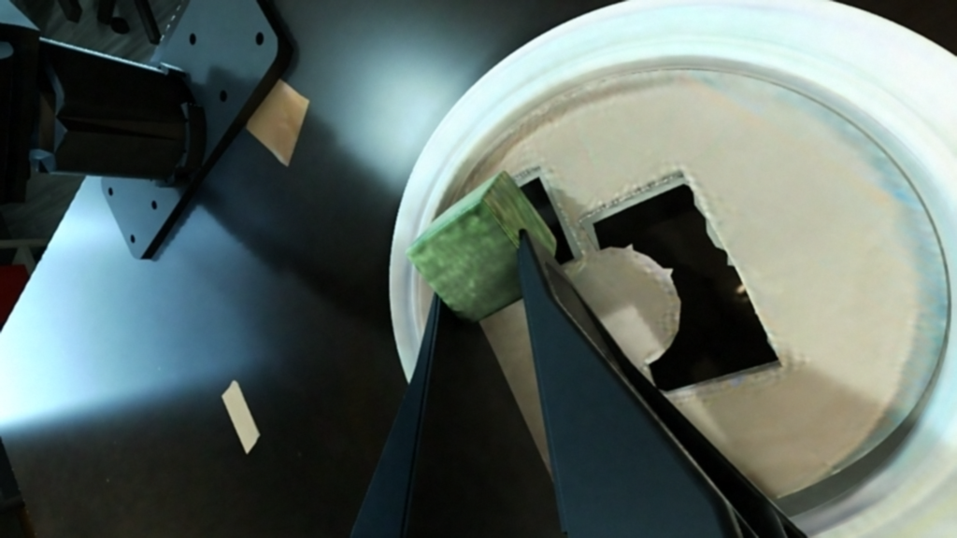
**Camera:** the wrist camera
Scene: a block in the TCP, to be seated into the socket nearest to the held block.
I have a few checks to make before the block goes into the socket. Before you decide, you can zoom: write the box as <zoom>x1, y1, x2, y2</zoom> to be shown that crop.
<zoom>430, 70, 680, 320</zoom>
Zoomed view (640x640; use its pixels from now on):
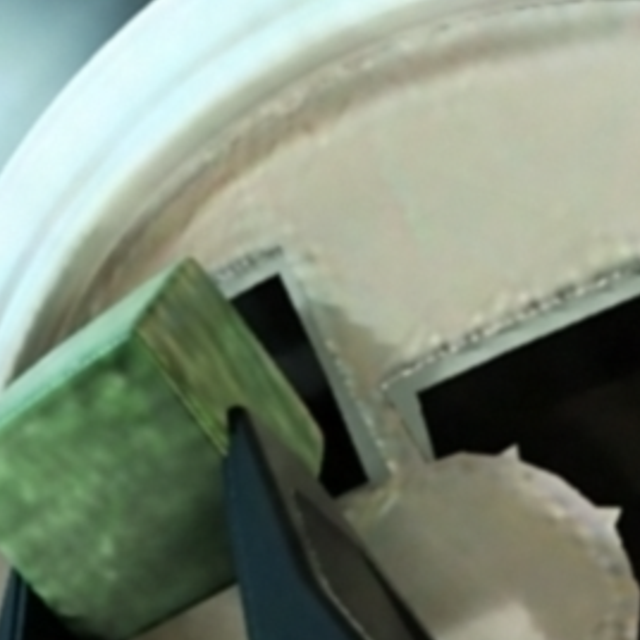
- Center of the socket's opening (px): [215, 421]
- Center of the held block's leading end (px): [169, 405]
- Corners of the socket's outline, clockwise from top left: [61, 371], [276, 239], [393, 479], [160, 586]
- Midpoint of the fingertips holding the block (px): [162, 504]
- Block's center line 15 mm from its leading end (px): [142, 453]
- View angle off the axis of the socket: 22°
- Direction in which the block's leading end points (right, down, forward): [0.25, -0.46, 0.85]
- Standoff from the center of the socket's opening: 9 mm
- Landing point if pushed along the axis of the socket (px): [197, 403]
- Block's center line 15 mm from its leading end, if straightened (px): [117, 410]
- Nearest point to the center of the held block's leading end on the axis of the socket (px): [189, 425]
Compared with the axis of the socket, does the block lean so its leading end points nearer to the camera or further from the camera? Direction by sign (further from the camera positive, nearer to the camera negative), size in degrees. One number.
9
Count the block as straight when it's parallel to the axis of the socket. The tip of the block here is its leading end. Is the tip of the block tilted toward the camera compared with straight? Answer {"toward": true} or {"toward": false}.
{"toward": false}
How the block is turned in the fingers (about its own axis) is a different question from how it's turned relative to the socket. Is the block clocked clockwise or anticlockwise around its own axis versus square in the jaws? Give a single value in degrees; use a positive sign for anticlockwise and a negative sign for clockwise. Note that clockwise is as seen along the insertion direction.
-2
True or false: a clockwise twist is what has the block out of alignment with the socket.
False
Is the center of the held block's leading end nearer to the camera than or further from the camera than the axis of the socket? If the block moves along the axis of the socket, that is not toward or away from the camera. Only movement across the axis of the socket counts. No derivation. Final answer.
Further
